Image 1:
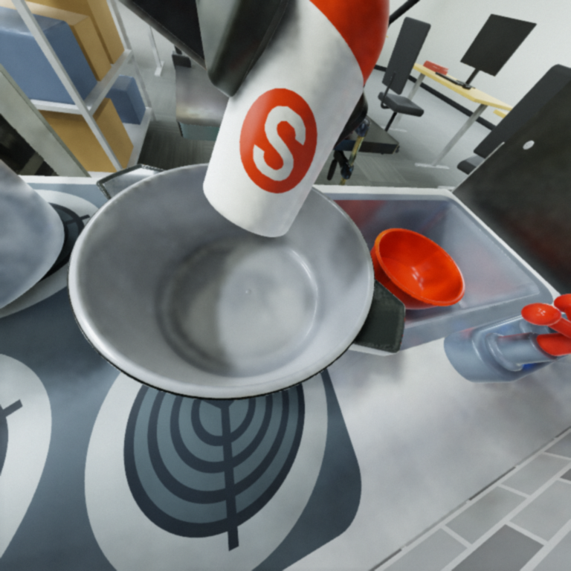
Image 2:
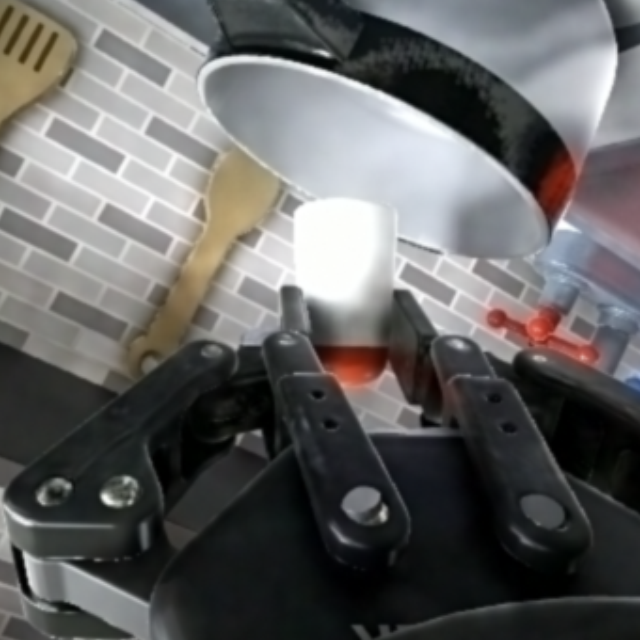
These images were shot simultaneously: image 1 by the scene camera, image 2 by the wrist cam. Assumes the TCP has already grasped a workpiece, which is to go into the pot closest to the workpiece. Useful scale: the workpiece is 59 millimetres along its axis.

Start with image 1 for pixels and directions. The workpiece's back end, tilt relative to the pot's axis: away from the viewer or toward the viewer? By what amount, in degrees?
14° away

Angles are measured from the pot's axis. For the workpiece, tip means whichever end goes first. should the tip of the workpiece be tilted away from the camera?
yes

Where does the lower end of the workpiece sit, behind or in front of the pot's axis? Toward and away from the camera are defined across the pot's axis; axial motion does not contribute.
behind

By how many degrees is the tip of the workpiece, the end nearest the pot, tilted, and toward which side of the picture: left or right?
22° to the left

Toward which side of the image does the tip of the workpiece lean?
Left
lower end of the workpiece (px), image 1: (248, 211)
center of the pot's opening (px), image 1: (247, 237)
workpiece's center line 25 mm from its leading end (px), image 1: (278, 140)
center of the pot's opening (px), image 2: (358, 177)
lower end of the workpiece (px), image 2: (345, 209)
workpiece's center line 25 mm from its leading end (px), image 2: (344, 283)
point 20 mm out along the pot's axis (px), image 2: (332, 228)
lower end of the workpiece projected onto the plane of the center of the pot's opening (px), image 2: (361, 177)
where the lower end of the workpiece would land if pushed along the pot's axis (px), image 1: (248, 234)

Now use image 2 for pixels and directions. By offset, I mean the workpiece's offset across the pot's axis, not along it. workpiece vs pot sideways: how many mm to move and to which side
1.0 mm, left

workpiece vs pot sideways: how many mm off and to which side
1.0 mm, right
